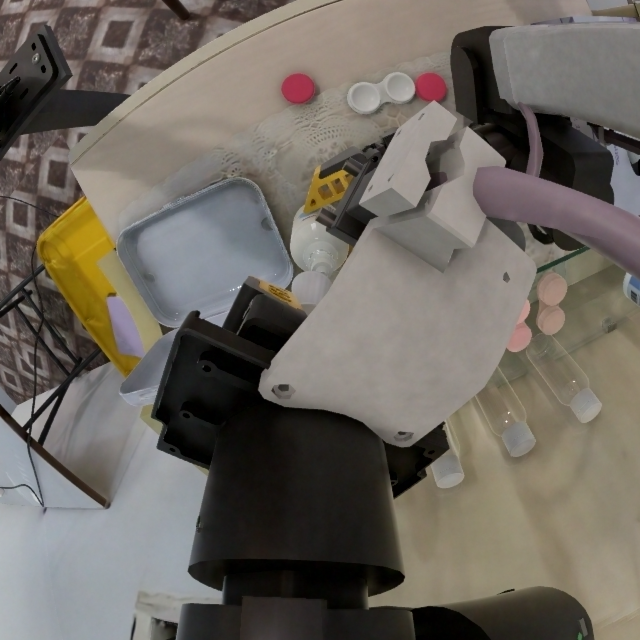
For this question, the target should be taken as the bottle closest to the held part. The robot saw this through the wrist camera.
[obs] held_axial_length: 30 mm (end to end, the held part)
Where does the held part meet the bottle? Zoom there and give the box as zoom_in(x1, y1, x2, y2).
zoom_in(270, 240, 370, 340)
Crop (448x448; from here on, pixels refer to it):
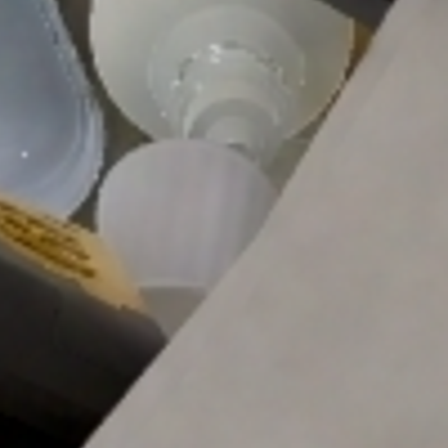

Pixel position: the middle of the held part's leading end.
[188, 214]

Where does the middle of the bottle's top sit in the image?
[235, 159]

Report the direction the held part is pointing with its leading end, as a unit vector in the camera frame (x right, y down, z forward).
[0.06, -0.62, 0.78]

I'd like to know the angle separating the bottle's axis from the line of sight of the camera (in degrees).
24

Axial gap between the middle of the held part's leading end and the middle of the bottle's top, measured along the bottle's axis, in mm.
5 mm

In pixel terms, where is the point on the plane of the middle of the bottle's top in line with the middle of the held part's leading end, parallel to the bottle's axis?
[188, 197]

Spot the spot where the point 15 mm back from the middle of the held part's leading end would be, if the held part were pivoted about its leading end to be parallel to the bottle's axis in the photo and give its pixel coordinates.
[189, 266]

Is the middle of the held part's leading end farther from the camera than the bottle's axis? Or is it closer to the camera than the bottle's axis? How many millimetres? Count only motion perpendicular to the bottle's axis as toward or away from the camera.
5 mm farther

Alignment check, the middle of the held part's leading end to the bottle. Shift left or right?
right

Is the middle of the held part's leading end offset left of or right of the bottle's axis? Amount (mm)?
7 mm left

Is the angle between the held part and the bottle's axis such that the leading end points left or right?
right

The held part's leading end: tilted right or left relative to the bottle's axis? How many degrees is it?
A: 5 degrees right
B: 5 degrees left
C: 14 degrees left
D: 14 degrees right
A

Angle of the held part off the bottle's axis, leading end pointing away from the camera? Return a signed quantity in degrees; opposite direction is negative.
-6

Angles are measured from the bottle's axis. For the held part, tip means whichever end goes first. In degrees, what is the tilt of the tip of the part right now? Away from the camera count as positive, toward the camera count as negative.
-6°

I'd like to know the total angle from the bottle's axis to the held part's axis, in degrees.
8
